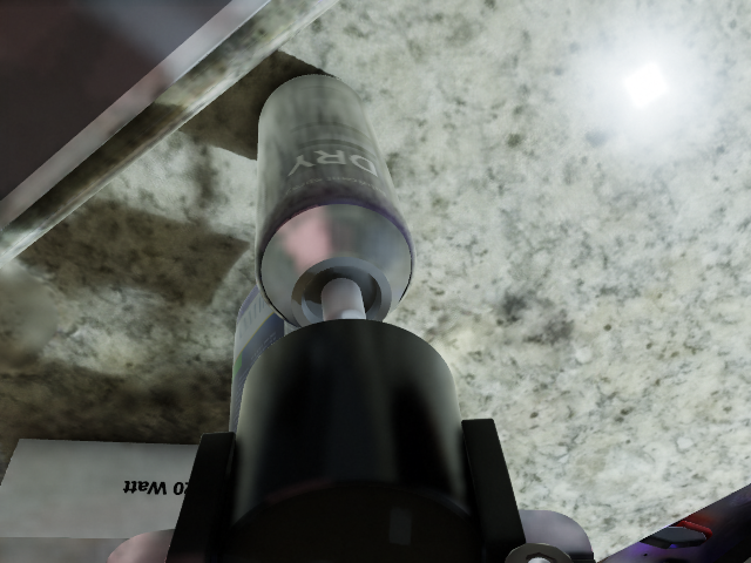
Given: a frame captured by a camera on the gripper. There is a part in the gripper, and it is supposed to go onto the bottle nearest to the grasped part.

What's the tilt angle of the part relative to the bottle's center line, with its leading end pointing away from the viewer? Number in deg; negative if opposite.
-1
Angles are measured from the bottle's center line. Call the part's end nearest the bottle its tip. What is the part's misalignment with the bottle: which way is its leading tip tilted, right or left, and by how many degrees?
Right, 5 degrees
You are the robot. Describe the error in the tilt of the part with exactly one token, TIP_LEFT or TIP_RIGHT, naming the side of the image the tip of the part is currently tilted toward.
TIP_RIGHT
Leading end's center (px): (349, 403)
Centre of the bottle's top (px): (346, 328)
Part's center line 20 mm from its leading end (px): (351, 466)
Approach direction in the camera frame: [-0.13, -0.53, 0.84]
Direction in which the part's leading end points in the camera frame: [-0.04, -0.56, 0.83]
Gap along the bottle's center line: 31 mm
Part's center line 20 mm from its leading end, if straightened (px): (358, 464)
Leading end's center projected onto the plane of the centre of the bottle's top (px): (339, 327)
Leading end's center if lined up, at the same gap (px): (358, 403)
